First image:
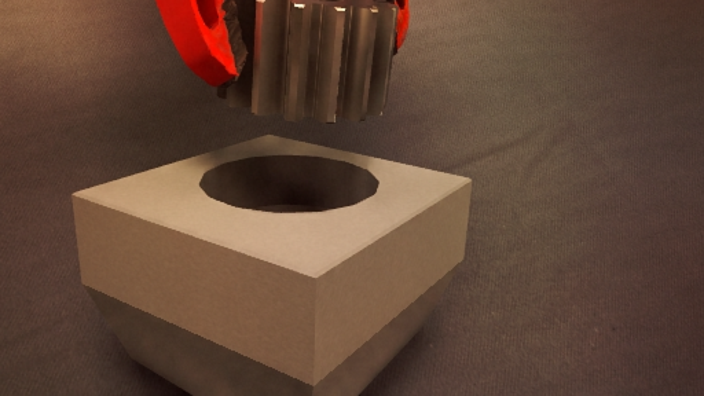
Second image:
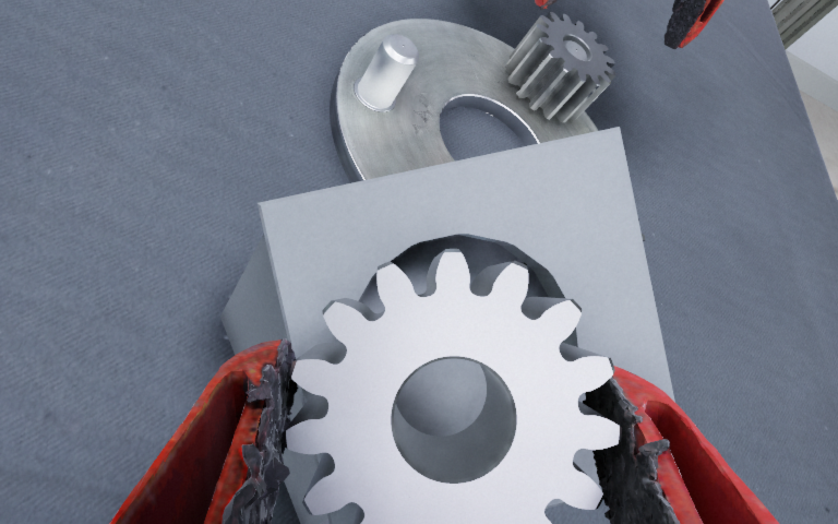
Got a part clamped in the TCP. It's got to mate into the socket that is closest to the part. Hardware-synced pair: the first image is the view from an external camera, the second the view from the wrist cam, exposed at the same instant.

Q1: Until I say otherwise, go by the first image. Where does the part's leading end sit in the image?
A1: x=302, y=99
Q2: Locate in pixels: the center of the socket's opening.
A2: x=290, y=180
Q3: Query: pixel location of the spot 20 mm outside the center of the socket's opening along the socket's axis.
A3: x=290, y=102
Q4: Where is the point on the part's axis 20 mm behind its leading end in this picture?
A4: x=308, y=18
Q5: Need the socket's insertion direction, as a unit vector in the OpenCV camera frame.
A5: [-0.04, 0.94, 0.34]
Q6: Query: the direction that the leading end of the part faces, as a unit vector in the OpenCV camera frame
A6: [-0.10, 0.92, 0.37]
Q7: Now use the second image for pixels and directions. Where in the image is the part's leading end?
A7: x=440, y=388
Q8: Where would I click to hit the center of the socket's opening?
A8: x=463, y=351
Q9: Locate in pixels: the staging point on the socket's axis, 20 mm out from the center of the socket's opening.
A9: x=478, y=372
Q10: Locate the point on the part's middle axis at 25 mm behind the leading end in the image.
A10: x=454, y=419
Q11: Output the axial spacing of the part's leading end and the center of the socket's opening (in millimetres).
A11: 19.4 mm
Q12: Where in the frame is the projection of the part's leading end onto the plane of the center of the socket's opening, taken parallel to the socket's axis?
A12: x=431, y=366
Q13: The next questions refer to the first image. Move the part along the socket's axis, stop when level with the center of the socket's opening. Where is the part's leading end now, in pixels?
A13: x=301, y=172
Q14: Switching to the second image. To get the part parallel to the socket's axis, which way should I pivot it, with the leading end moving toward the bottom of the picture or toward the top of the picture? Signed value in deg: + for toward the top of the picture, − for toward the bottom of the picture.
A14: 4
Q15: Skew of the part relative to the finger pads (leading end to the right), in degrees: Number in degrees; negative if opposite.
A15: 0
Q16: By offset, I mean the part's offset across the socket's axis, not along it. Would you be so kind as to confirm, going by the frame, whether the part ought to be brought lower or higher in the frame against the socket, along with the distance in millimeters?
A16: Higher, 2.8 mm
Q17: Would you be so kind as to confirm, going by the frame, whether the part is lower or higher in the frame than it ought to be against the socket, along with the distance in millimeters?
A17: Lower, 2.8 mm
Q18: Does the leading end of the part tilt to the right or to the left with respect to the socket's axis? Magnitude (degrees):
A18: right, 1°
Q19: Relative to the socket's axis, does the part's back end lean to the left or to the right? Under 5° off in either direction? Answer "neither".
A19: neither
